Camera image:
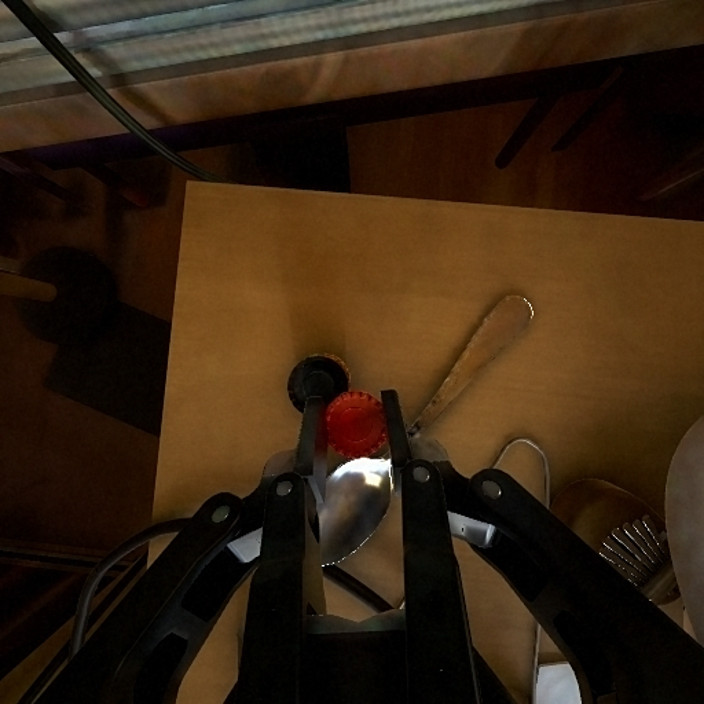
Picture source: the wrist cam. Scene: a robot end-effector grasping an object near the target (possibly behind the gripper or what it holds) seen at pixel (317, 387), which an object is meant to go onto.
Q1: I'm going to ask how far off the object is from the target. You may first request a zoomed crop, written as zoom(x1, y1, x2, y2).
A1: zoom(250, 320, 510, 580)
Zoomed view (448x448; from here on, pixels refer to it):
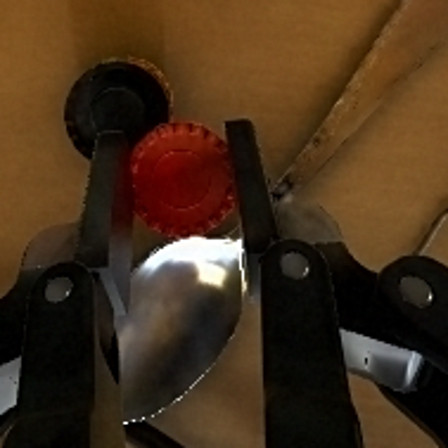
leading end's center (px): (181, 175)
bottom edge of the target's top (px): (116, 169)
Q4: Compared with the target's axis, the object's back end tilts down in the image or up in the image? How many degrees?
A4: down, 0.3°
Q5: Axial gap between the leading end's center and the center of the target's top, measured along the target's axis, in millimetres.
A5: Unclear from nearly end-on: probably 0 to 8 mm. A look from the side would help.
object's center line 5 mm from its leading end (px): (181, 180)
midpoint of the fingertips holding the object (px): (177, 148)
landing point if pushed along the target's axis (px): (182, 172)
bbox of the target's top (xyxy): [62, 61, 170, 168]
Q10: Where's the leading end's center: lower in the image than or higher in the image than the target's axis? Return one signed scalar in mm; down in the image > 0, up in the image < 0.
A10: 17.0
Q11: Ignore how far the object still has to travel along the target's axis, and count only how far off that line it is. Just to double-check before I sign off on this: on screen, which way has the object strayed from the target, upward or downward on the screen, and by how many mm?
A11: Downward, 17.0 mm
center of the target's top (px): (116, 114)
